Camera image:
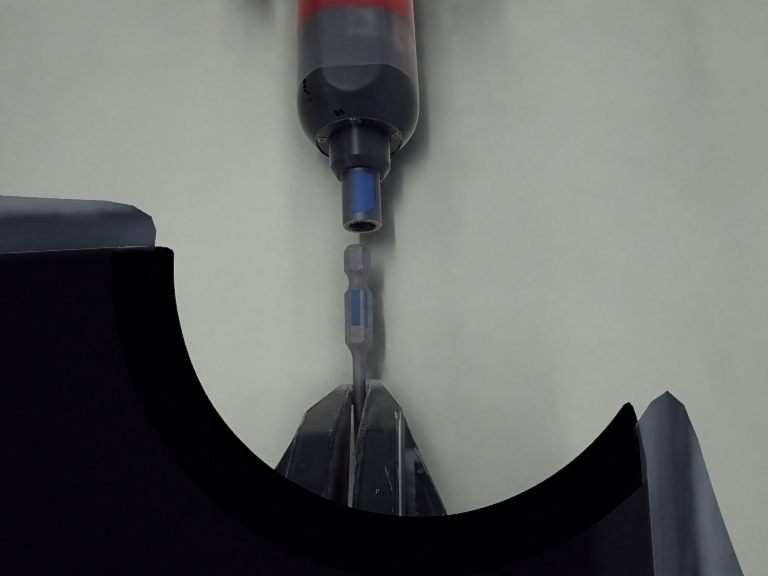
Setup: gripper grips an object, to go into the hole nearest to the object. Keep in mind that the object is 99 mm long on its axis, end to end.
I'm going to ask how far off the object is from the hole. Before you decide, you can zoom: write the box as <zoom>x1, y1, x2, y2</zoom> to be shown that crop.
<zoom>280, 160, 470, 350</zoom>
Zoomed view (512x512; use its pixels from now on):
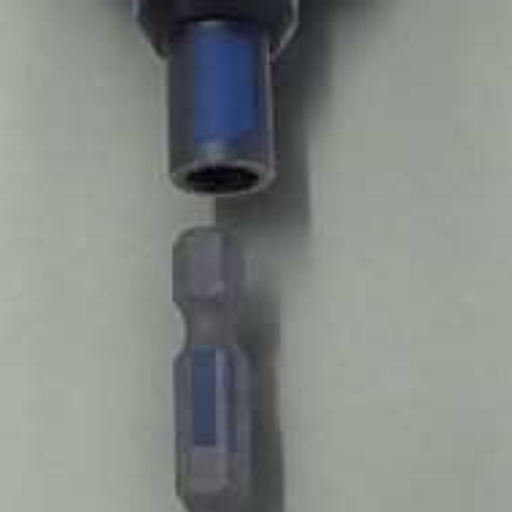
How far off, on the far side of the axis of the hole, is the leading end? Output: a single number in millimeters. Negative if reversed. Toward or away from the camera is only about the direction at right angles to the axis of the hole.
1.8
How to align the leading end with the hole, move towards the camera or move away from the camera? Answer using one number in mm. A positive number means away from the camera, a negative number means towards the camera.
-1.8
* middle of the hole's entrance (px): (221, 180)
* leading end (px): (207, 234)
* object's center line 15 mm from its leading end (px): (210, 383)
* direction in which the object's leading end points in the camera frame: [-0.03, -0.98, 0.21]
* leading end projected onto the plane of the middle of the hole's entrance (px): (206, 186)
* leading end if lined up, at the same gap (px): (223, 227)
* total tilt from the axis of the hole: 1°
